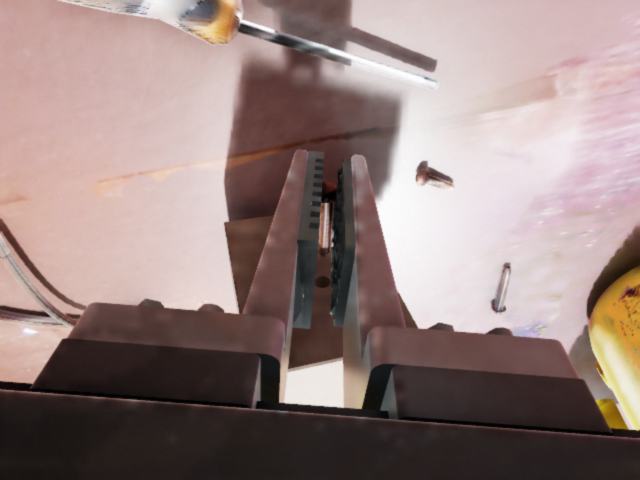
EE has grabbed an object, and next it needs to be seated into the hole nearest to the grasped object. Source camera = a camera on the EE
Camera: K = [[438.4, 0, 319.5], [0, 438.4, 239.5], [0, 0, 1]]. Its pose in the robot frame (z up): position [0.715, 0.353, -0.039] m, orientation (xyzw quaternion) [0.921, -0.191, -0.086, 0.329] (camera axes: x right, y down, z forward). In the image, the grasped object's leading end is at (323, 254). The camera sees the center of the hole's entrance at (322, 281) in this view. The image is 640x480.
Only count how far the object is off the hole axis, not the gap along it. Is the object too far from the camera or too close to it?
Too close to the camera, by 2 mm.

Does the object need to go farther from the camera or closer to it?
Farther from the camera, by 2 mm.

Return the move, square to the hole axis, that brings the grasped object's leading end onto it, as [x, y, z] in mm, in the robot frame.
[0.0, 0.0, -1.9]

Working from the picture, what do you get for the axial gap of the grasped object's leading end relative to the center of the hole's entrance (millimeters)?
13 mm

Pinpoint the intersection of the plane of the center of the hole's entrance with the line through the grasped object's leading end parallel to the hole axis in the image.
(322, 286)

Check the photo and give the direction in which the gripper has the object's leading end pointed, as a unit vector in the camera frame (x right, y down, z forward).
[-0.02, 0.76, 0.65]

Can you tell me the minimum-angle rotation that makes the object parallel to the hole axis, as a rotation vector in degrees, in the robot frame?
[-1, 0, 0]

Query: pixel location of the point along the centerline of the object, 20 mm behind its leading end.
(325, 199)

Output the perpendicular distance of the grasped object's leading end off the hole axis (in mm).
2 mm
